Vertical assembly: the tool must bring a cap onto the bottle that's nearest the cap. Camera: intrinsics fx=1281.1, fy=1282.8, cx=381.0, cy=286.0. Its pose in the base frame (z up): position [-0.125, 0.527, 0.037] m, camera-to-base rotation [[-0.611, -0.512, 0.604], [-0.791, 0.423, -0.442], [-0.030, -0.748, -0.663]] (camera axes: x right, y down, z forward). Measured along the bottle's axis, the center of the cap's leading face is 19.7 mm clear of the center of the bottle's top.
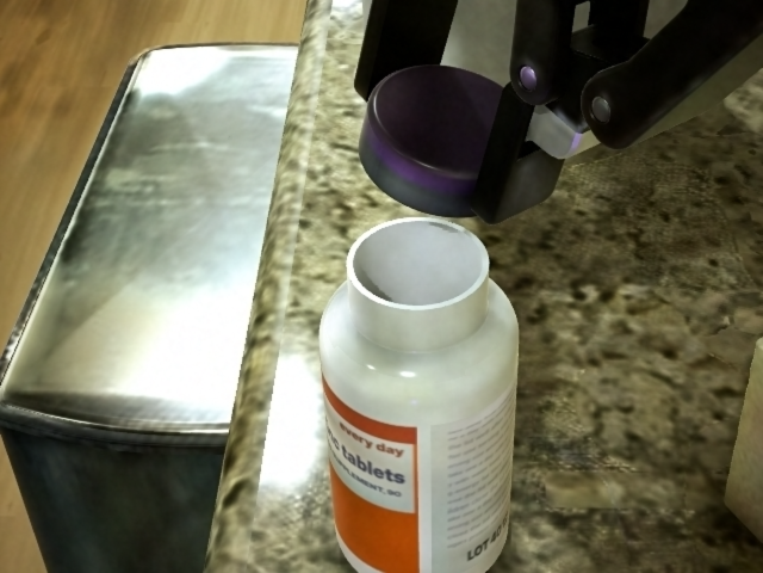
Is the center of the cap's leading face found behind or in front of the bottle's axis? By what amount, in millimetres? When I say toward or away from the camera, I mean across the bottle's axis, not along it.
13.5 mm behind
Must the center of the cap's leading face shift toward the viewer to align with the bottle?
yes
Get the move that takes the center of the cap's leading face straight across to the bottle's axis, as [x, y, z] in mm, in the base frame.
[-7.0, 12.8, 0.0]
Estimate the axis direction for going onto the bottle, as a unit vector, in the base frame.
[0.00, 0.00, -1.00]
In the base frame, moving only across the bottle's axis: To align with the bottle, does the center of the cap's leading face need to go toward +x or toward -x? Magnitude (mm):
7.0 mm -x
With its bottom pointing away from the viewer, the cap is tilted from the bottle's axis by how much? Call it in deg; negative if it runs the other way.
5
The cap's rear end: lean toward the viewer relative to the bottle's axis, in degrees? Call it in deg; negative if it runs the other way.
5
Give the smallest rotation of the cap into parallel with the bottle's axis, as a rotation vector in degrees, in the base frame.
[-7, 11, 0]
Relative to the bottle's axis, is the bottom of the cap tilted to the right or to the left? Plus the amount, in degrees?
12° left
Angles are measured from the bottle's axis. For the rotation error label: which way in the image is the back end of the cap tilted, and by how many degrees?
Right, 12°
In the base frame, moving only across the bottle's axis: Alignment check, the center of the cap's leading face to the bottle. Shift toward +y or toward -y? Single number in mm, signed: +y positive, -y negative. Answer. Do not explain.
12.8
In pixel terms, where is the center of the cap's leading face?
(440, 160)
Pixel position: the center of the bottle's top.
(417, 261)
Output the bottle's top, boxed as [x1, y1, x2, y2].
[346, 217, 488, 309]
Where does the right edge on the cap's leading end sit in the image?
(521, 173)
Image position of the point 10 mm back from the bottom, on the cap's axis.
(449, 128)
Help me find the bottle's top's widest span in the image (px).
143
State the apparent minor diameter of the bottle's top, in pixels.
93
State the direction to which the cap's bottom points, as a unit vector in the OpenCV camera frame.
[-0.18, 0.68, 0.72]
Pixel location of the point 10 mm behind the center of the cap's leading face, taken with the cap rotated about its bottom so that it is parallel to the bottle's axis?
(440, 125)
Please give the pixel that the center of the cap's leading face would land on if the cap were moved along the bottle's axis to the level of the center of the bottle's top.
(440, 225)
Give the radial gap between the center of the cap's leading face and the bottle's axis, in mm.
14.6
